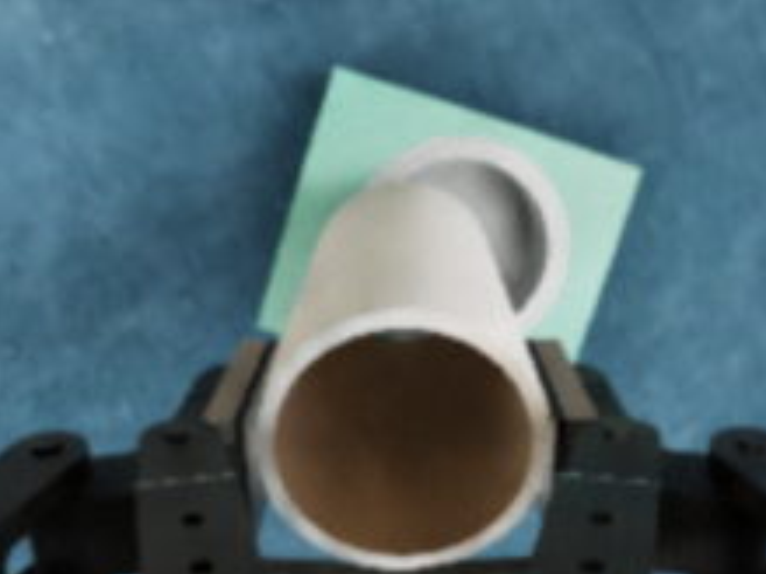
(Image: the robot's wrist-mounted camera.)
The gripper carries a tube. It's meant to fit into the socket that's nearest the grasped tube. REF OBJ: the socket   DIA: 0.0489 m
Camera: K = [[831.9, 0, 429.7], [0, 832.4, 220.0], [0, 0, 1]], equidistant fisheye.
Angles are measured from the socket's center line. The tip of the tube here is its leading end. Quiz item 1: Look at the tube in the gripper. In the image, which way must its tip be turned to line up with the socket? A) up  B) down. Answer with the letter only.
B

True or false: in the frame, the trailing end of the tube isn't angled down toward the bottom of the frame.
False

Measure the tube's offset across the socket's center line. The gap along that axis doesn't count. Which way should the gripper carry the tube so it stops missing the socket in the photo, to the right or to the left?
It should carry it to the right.

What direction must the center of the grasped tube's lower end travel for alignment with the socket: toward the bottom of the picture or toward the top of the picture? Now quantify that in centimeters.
0.40 cm up

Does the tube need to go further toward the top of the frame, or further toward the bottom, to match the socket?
Further toward the top

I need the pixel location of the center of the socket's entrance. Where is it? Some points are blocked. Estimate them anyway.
(459, 249)

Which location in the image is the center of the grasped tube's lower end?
(402, 269)

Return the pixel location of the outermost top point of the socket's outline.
(460, 158)

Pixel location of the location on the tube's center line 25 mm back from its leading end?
(402, 300)

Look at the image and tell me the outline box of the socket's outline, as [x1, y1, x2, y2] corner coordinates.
[369, 158, 547, 336]

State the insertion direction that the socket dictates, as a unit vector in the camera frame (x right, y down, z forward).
[-0.06, -0.14, 0.99]

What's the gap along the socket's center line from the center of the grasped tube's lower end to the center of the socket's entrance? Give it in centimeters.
Unclear when looking along the axis: probably 0.00 to 1.80 cm. A look from the side would settle it.

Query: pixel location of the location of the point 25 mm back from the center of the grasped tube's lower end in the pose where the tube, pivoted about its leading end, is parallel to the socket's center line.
(405, 290)

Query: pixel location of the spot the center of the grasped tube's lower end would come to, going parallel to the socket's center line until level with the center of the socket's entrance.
(401, 264)
